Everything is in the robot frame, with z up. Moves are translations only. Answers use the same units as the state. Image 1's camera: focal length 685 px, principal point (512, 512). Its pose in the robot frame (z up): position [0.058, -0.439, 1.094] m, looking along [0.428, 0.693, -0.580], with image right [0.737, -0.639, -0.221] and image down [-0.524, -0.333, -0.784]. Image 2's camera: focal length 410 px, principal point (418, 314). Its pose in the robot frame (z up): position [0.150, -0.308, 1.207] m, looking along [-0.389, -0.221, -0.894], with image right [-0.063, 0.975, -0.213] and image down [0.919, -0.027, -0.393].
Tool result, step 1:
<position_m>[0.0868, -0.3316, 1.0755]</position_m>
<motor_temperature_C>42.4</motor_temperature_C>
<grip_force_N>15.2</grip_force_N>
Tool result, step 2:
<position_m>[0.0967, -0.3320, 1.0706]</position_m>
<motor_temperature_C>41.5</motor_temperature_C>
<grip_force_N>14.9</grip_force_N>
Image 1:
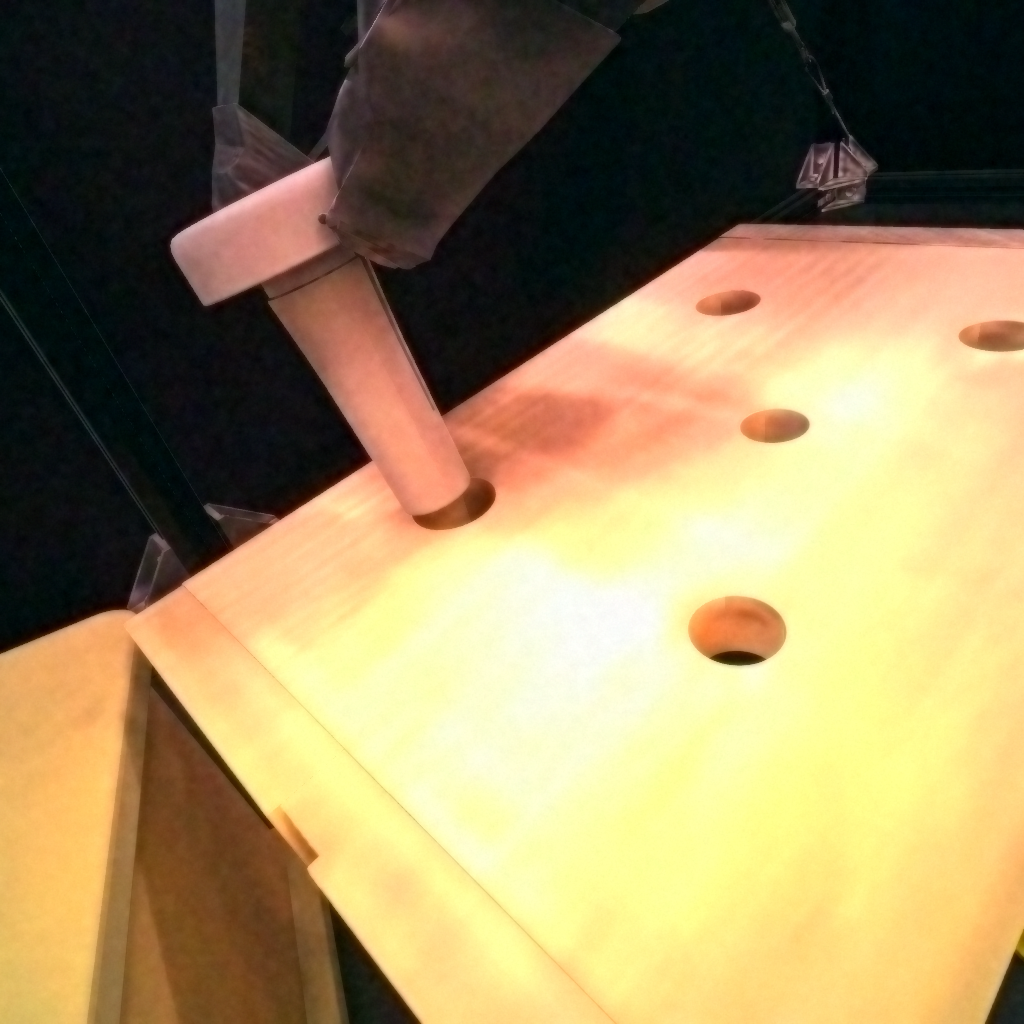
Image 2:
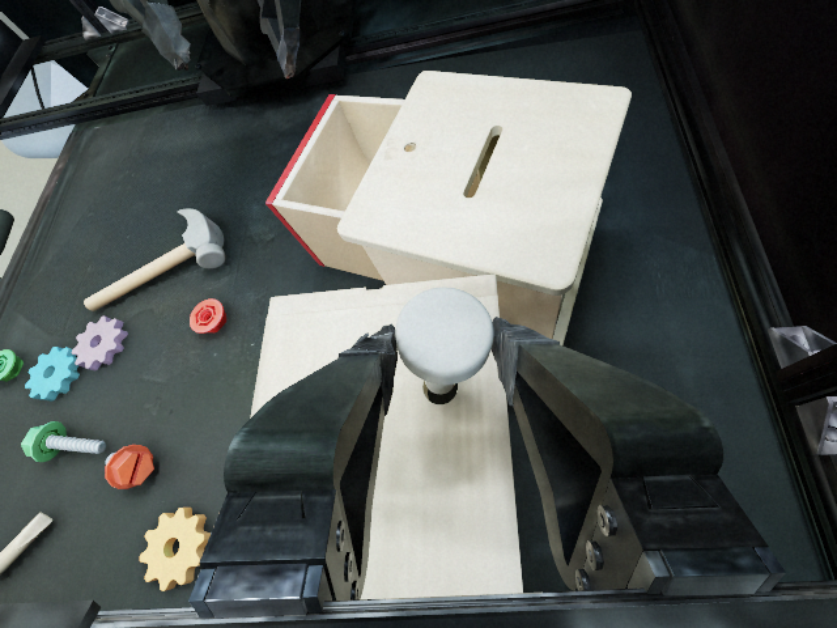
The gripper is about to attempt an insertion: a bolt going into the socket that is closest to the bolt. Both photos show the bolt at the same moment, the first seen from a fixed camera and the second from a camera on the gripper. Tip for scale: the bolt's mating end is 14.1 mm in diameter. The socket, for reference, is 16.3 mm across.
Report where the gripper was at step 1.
[0.0868, -0.3316, 1.0755]

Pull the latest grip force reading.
14.9 N

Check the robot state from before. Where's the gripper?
[0.0967, -0.3320, 1.0706]

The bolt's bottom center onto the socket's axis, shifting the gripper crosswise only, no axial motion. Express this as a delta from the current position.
[0.0024, -0.0003, 0.0000]

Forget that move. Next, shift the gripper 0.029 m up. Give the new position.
[0.0967, -0.3320, 1.0996]
